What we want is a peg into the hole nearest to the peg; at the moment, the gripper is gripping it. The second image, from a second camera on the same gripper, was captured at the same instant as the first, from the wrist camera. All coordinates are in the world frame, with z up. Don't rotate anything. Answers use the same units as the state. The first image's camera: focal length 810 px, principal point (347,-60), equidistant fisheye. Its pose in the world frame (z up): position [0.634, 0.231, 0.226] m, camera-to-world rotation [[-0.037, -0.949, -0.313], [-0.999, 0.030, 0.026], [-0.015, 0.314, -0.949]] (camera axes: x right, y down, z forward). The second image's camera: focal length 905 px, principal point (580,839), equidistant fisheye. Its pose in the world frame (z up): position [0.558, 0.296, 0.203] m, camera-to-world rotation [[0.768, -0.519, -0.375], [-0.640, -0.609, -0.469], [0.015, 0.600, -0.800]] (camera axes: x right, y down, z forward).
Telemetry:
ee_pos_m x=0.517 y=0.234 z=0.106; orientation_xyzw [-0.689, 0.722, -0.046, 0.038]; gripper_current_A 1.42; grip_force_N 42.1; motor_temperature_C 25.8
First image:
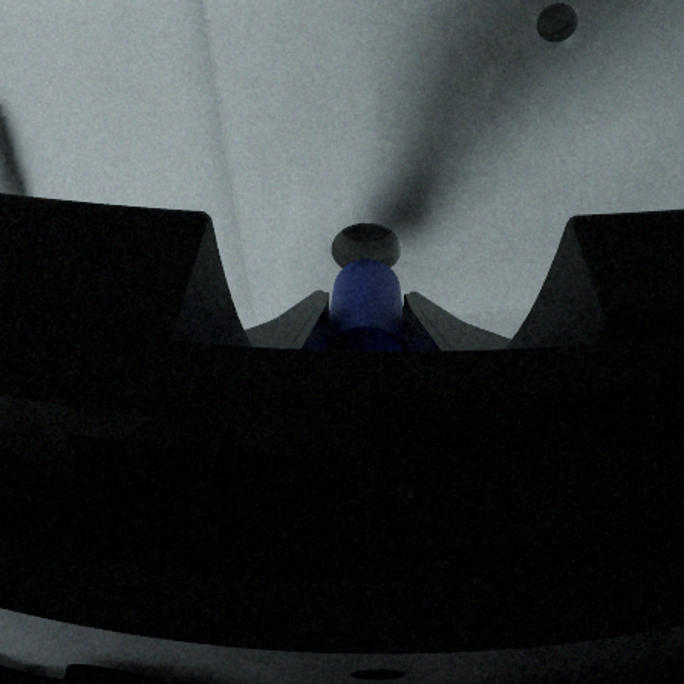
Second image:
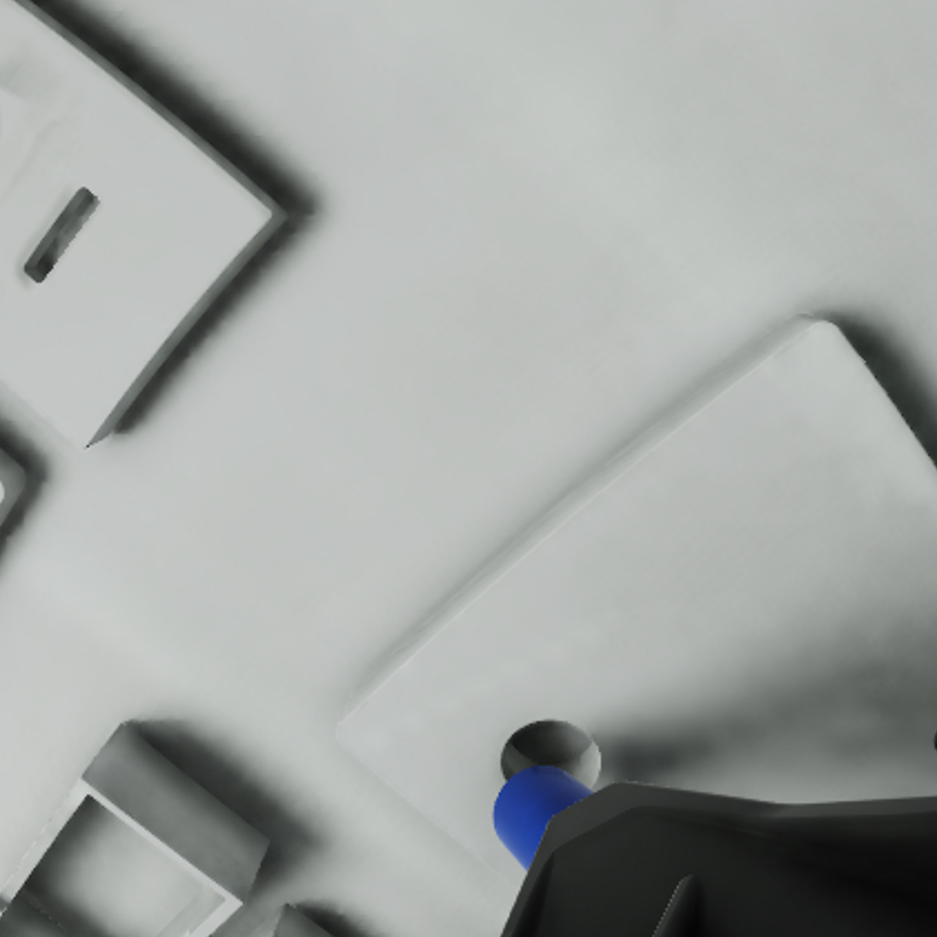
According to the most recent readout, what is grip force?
42.1 N
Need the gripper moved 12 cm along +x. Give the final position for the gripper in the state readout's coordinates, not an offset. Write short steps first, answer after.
Now at x=0.517 y=0.234 z=0.106
Move by x=0.120 y=0.000 z=0.000
x: 0.517 + 0.120 = 0.637
y: 0.234 + 0.000 = 0.234
z: 0.106 + 0.000 = 0.106
=> x=0.637 y=0.234 z=0.106
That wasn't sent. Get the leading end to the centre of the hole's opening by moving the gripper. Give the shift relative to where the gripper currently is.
x=0.002 y=0.000 z=-0.012
